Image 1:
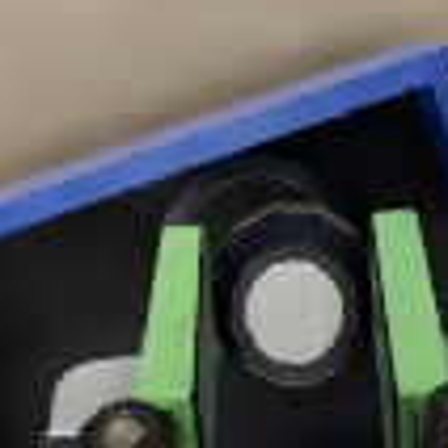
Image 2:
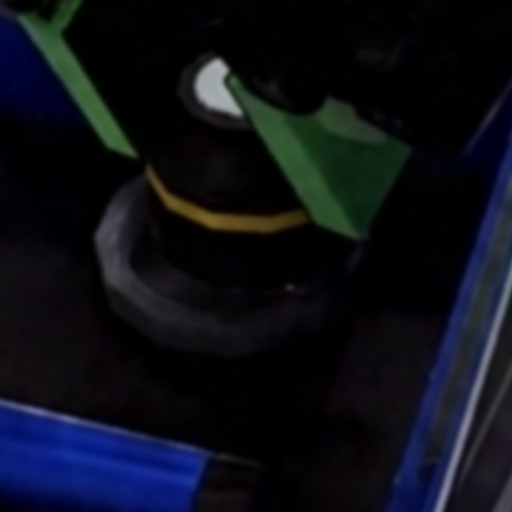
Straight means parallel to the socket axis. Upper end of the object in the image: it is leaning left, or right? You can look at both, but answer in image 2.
right

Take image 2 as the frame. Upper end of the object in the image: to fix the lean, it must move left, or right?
left

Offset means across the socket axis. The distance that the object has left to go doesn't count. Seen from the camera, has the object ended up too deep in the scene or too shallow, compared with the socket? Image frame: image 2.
Too shallow

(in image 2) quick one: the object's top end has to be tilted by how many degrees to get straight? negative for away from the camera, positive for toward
+4°

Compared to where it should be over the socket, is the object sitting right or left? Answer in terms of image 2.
right
